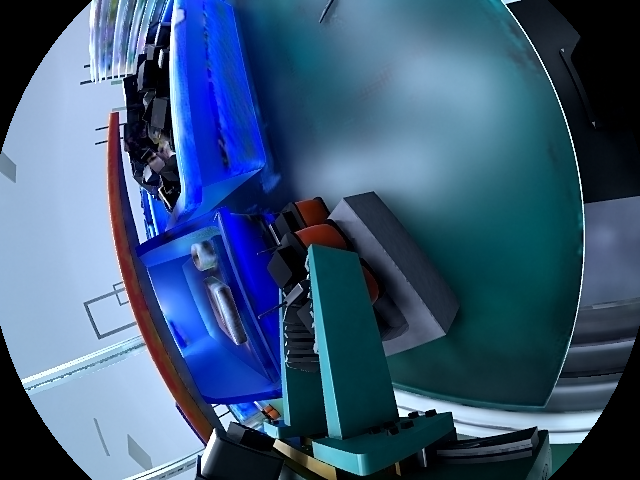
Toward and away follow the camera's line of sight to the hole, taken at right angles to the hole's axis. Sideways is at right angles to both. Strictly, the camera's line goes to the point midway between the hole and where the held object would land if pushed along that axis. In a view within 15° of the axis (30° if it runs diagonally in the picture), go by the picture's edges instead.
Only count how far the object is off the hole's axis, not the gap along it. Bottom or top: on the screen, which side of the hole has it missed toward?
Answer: top
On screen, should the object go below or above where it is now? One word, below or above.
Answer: below
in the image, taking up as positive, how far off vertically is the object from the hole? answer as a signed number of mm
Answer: +26 mm
